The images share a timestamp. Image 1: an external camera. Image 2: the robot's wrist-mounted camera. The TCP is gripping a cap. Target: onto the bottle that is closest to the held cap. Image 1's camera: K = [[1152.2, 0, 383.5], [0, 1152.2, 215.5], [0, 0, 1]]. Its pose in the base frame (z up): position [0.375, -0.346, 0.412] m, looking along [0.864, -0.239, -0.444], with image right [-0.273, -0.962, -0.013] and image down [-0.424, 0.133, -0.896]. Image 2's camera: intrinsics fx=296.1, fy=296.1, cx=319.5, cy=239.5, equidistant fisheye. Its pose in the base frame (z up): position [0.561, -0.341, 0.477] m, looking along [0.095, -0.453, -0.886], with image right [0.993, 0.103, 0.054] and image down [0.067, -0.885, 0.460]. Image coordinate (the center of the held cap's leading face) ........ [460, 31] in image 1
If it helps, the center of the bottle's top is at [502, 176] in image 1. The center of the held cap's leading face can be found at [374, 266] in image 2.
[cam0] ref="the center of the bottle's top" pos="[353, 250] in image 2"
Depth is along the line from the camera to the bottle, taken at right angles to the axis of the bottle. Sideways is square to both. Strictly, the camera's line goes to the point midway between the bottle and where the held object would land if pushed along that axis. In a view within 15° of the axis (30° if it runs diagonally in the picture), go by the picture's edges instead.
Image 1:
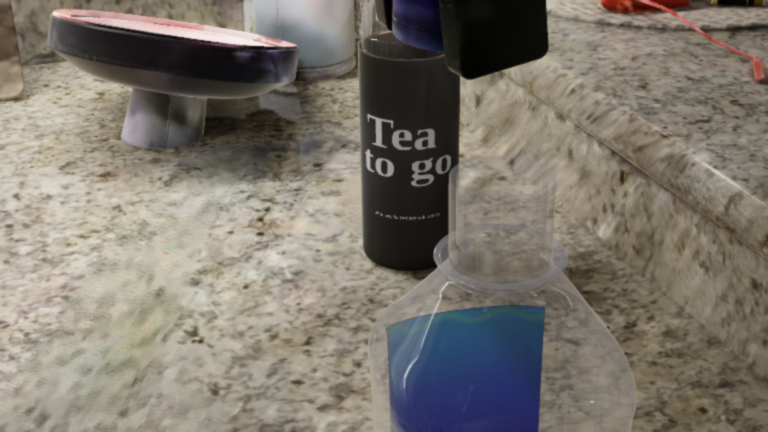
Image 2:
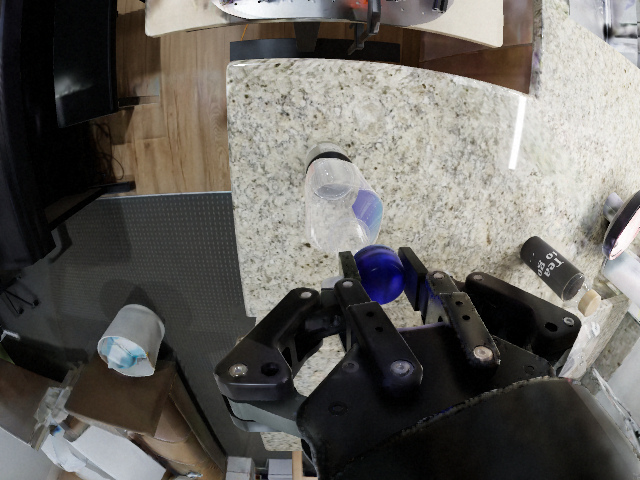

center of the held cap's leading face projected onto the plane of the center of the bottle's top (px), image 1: [458, 170]
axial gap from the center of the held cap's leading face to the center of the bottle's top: 34 mm

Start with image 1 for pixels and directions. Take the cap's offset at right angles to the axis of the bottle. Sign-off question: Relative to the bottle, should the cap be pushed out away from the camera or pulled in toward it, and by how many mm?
In toward the camera, 3 mm

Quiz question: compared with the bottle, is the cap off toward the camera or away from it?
Away from it
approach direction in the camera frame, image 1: [0.01, 0.90, 0.44]
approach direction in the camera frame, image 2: [-0.05, -0.46, 0.89]

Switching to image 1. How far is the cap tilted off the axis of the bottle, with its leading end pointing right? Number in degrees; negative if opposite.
0
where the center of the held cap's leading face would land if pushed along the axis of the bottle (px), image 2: [364, 239]
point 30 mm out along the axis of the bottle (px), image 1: [507, 53]
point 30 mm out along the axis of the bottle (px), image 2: [360, 274]
